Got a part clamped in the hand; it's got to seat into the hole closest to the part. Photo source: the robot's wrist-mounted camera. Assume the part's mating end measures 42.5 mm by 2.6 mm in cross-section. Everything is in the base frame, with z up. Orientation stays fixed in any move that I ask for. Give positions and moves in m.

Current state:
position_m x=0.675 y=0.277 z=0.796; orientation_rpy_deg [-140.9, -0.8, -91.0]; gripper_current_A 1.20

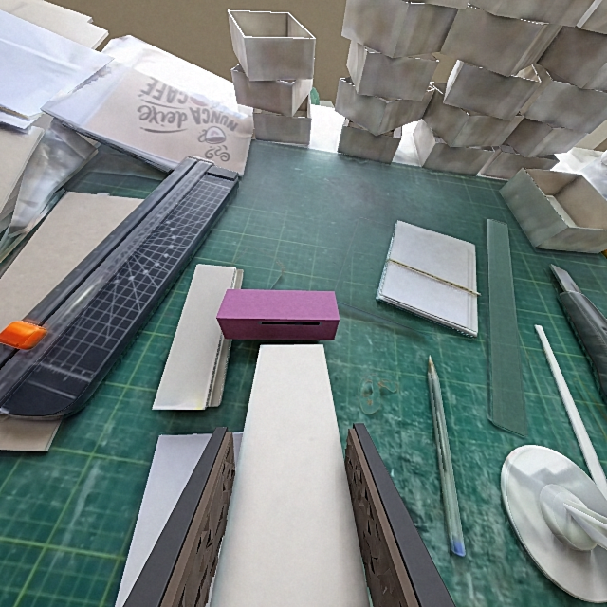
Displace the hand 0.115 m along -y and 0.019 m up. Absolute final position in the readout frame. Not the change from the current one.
x=0.675 y=0.162 z=0.815
